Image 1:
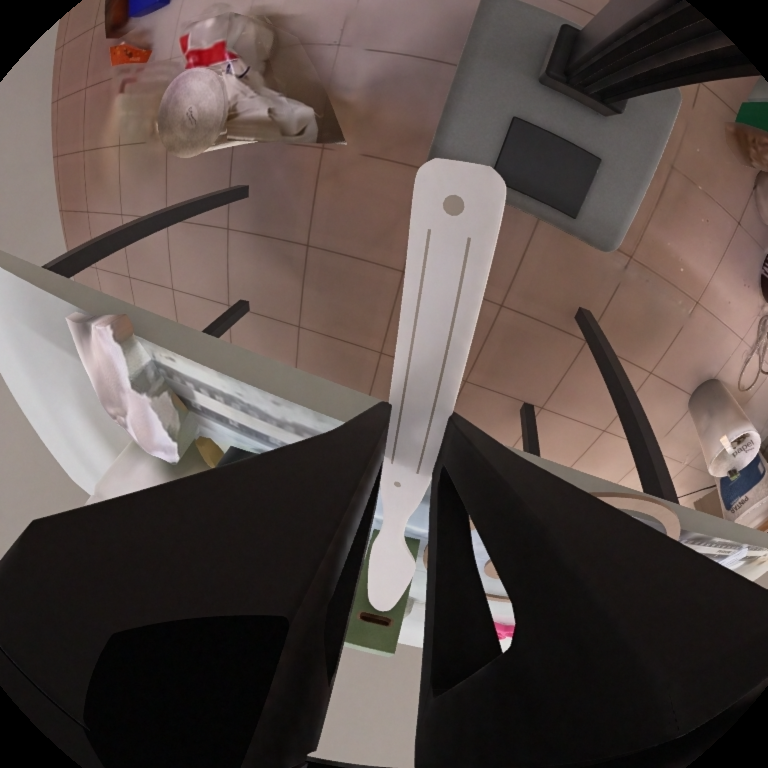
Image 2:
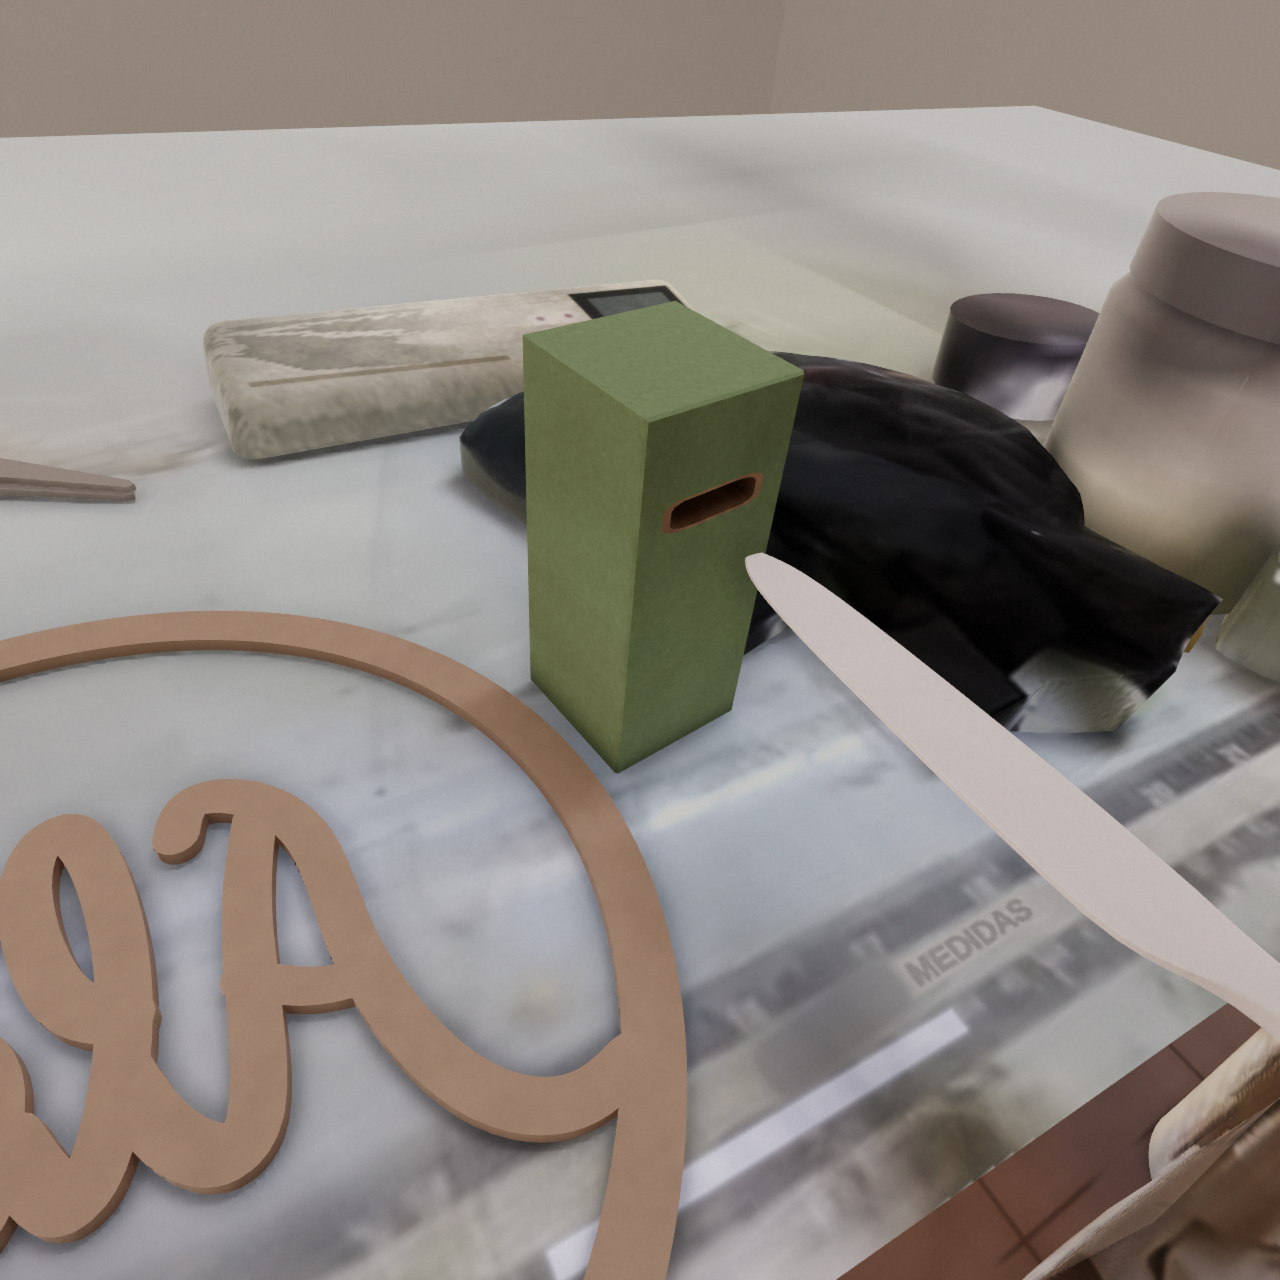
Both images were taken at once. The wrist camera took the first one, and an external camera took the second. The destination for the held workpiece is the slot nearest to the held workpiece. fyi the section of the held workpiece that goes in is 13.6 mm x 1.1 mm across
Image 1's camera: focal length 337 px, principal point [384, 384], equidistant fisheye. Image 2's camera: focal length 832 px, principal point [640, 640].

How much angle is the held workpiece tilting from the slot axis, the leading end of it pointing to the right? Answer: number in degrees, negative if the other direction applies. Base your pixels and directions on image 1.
-0.6
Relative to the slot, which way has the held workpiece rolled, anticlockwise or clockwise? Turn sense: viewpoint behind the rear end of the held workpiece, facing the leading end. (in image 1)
clockwise
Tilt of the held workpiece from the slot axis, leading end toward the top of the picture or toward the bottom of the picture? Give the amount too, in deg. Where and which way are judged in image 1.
down, 6.5 deg
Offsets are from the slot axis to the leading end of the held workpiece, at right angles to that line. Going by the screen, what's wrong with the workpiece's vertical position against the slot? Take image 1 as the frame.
It's high
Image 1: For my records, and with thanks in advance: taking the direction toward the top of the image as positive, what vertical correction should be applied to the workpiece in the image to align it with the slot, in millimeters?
-4.2 mm
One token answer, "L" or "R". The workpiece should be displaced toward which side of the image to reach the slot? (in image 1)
L
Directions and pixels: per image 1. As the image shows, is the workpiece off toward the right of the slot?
Yes
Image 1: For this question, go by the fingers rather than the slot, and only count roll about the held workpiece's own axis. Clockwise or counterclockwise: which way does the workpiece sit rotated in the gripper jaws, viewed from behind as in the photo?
Clockwise
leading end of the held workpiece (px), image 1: [378, 609]
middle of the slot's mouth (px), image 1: [375, 619]
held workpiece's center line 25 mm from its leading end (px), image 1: [382, 594]
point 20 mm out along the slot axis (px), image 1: [378, 613]
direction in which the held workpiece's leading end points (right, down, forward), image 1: [-0.10, 0.83, 0.55]
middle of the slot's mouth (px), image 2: [714, 502]
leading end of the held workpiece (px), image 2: [753, 556]
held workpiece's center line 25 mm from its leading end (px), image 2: [872, 661]
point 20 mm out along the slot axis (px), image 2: [804, 568]
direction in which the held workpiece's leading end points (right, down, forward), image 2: [-0.61, -0.64, 0.47]
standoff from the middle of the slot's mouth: 10.1 mm
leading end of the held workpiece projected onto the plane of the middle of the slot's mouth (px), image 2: [711, 524]
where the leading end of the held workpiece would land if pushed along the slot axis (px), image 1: [377, 612]
